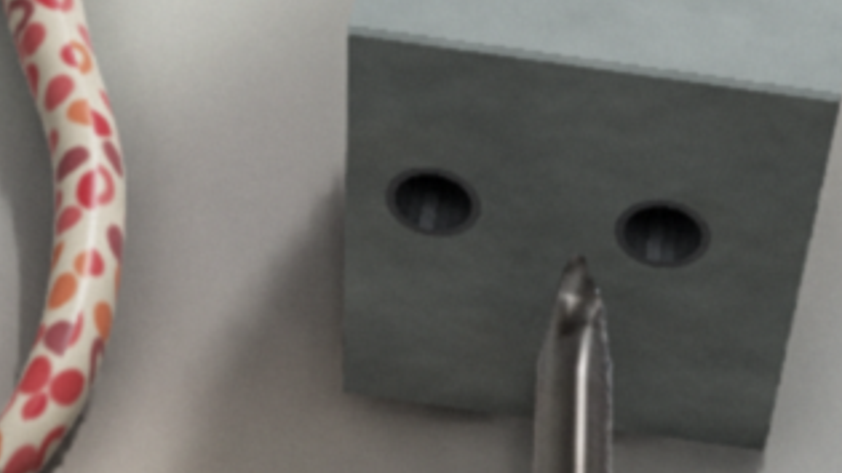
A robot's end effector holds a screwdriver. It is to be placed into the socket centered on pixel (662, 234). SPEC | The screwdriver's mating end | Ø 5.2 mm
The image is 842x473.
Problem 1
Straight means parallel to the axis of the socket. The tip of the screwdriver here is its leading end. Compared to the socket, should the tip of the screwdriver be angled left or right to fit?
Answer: Right.
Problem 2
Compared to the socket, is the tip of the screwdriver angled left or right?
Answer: Left.
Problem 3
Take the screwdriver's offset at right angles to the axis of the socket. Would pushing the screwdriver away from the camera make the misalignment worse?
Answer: No
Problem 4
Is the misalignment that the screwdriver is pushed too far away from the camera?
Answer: No
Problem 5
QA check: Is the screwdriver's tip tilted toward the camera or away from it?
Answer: The tip is tilted 4.4° away from the camera.
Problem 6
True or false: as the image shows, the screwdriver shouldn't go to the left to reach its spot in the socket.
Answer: True
